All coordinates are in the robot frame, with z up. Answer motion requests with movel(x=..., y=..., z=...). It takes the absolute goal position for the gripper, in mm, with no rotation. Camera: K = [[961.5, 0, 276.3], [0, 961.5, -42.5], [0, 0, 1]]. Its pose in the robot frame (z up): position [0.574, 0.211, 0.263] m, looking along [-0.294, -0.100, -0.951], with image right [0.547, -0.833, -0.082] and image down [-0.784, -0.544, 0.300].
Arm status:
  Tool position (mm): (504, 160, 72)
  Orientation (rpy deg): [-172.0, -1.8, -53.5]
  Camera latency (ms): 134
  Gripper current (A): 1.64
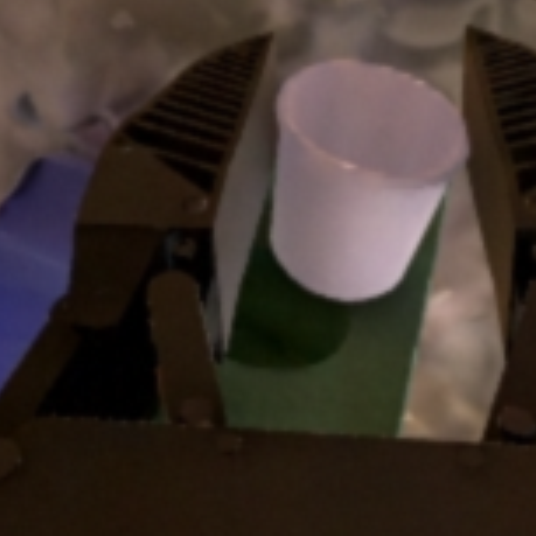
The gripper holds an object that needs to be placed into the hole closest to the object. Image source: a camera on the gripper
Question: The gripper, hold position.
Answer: movel(x=504, y=160, z=72)
